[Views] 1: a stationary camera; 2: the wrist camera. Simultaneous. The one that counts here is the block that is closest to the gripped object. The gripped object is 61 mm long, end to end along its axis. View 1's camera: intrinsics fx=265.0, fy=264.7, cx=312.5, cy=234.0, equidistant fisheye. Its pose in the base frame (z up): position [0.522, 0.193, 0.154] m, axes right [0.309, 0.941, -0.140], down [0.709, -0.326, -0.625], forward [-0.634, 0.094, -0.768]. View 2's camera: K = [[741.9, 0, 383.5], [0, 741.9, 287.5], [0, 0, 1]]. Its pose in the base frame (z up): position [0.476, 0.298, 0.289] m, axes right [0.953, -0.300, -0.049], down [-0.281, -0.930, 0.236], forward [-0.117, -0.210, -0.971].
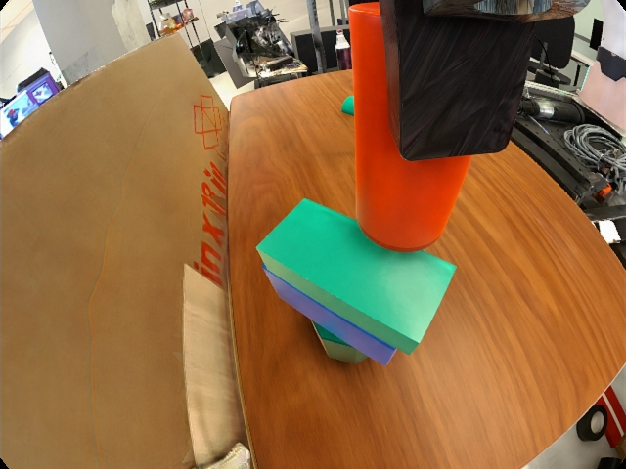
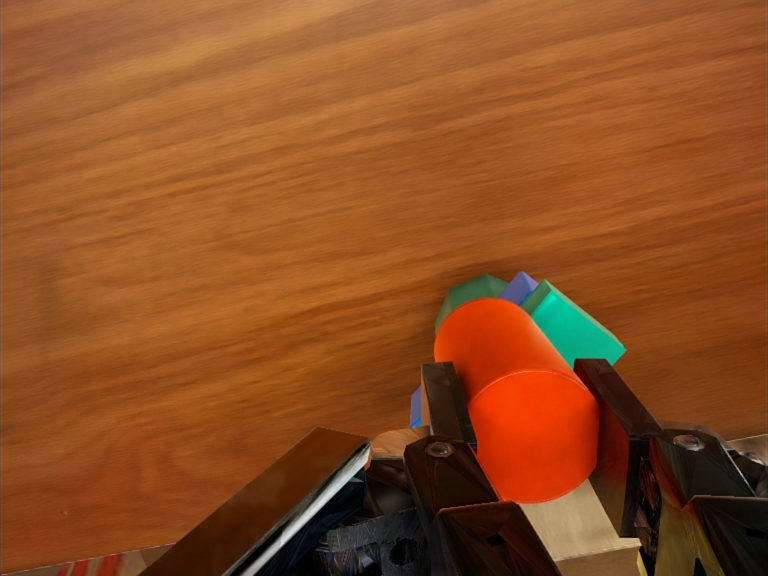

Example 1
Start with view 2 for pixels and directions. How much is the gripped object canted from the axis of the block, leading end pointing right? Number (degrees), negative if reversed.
-3

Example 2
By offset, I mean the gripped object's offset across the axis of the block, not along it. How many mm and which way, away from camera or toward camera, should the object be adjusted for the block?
20 mm away from the camera.

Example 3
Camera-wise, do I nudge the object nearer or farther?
farther
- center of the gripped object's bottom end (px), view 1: x=400, y=214
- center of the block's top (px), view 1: x=352, y=257
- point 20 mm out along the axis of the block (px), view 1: x=350, y=213
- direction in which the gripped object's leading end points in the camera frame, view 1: [0.12, 0.58, 0.80]
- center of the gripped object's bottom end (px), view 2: x=486, y=348
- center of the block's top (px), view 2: x=519, y=398
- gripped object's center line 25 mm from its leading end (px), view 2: x=501, y=378
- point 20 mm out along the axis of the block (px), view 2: x=529, y=426
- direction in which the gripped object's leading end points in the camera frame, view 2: [-0.01, -0.22, 0.98]
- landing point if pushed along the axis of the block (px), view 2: x=485, y=341
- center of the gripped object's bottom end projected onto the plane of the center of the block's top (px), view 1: x=398, y=226

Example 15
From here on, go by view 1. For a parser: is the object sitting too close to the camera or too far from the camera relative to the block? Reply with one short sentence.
It is too far from the camera.
